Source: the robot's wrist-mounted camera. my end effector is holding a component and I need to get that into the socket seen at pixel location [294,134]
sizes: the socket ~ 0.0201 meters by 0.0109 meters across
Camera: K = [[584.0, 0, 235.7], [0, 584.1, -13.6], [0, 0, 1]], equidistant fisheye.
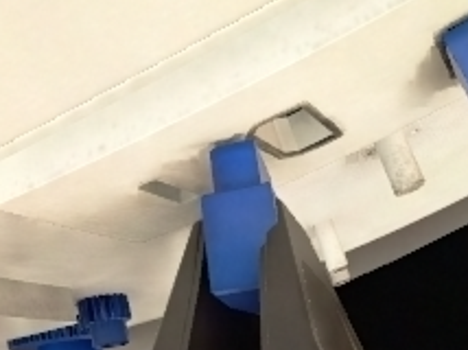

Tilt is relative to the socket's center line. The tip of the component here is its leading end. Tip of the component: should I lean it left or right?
Left.
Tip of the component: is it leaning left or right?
Right.
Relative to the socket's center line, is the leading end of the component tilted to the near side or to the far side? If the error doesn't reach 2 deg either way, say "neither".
Far side
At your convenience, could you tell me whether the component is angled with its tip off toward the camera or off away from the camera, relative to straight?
Away
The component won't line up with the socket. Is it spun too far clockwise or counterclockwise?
It's spun 16° too far clockwise.
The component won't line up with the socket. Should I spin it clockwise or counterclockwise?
Spin it 16° counterclockwise.
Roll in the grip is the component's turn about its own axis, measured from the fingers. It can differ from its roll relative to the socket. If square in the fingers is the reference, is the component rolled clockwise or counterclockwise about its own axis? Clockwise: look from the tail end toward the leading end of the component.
Clockwise
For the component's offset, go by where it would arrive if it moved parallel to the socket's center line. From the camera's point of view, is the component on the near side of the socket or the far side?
The near side.
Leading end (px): (241, 164)
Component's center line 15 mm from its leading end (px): (252, 240)
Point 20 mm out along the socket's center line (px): (329, 233)
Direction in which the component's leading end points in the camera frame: [-0.13, -0.72, 0.69]
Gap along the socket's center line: 3.1 mm
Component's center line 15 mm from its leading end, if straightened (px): (263, 240)
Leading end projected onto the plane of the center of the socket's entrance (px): (236, 149)
